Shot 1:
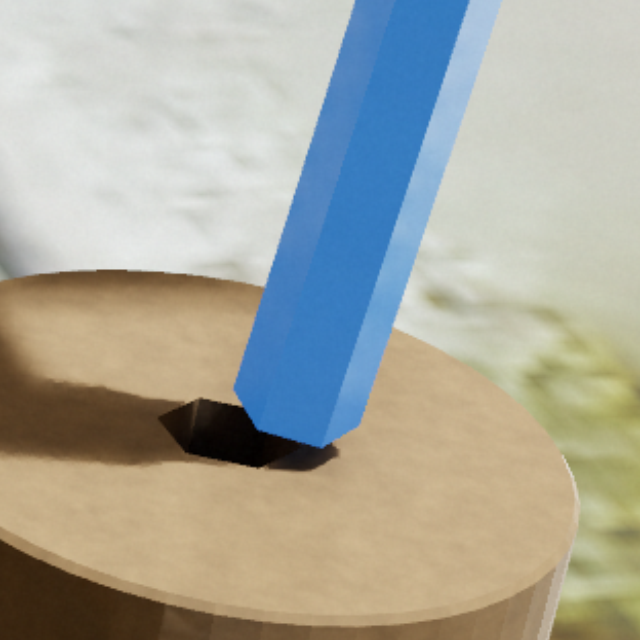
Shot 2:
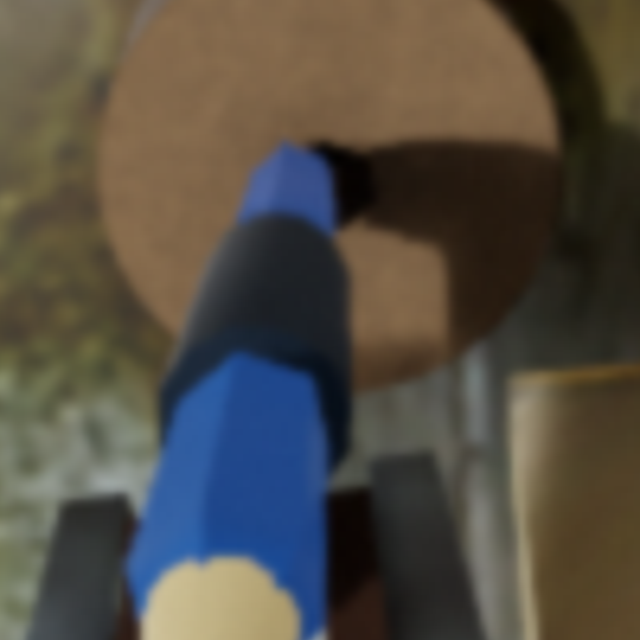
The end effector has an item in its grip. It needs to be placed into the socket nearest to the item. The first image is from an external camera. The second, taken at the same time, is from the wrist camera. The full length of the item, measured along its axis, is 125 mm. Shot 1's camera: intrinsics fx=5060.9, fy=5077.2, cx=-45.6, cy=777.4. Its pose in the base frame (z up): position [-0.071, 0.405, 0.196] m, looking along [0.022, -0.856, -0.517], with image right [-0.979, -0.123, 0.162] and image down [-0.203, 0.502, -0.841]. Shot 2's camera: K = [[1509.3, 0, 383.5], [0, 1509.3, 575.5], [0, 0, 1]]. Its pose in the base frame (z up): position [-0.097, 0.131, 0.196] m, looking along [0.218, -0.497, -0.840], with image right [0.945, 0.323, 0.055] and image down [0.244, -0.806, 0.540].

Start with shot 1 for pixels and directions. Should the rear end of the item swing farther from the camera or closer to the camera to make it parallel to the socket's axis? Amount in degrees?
7° farther
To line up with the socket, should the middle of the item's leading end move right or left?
left
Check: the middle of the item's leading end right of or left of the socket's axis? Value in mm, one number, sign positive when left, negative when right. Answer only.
-4.3
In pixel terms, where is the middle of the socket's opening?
(228, 432)
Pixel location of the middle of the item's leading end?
(296, 407)
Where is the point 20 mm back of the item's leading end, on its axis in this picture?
(371, 175)
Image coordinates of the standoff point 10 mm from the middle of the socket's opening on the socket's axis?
(255, 308)
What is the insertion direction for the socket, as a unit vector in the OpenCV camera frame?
[-0.16, 0.84, 0.52]
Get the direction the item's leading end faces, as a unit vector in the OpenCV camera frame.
[-0.22, 0.75, 0.62]
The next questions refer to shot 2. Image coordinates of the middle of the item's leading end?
(293, 187)
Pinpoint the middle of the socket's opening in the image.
(331, 187)
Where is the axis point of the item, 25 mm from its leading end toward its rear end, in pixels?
(285, 234)
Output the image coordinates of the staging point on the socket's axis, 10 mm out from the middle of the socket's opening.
(334, 217)
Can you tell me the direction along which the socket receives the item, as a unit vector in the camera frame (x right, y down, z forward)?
[-0.05, -0.54, 0.84]
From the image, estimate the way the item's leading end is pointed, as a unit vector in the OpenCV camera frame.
[-0.03, -0.41, 0.91]
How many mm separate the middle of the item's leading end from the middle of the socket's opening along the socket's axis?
2.8 mm
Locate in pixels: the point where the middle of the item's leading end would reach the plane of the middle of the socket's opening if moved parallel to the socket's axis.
(293, 178)
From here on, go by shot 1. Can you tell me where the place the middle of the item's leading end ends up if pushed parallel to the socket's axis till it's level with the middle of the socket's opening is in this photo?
(288, 442)
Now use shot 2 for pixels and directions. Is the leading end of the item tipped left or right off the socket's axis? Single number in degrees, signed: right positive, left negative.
1
